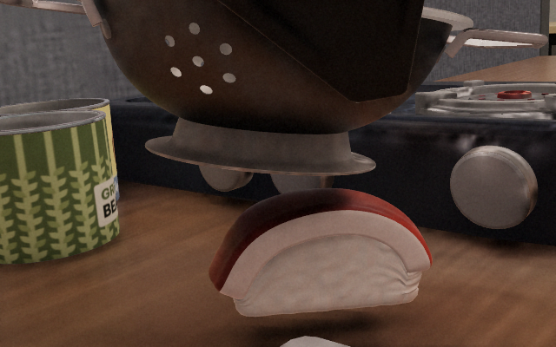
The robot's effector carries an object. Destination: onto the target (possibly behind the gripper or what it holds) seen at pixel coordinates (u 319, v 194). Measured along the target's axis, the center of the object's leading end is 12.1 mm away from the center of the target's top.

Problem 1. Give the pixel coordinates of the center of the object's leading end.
(261, 155)
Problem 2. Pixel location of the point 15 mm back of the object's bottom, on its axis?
(265, 98)
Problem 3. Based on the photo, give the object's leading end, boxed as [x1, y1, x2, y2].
[145, 138, 375, 178]
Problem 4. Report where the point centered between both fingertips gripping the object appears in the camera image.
(369, 87)
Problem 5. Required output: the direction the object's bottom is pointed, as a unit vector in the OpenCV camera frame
[-0.09, 0.98, 0.18]
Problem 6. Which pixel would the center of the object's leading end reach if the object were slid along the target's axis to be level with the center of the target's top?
(264, 199)
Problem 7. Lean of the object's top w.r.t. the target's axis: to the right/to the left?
Right
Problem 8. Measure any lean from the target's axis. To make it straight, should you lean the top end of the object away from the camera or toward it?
toward
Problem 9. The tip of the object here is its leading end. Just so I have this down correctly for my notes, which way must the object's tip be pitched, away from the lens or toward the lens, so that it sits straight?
Away
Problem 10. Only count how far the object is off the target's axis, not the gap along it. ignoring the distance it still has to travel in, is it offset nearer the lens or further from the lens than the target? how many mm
nearer the lens, 2.0 mm
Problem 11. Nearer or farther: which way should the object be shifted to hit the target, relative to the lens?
Farther
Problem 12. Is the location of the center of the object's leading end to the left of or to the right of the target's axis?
Left
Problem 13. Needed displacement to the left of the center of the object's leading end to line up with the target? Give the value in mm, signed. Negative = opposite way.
-15.0
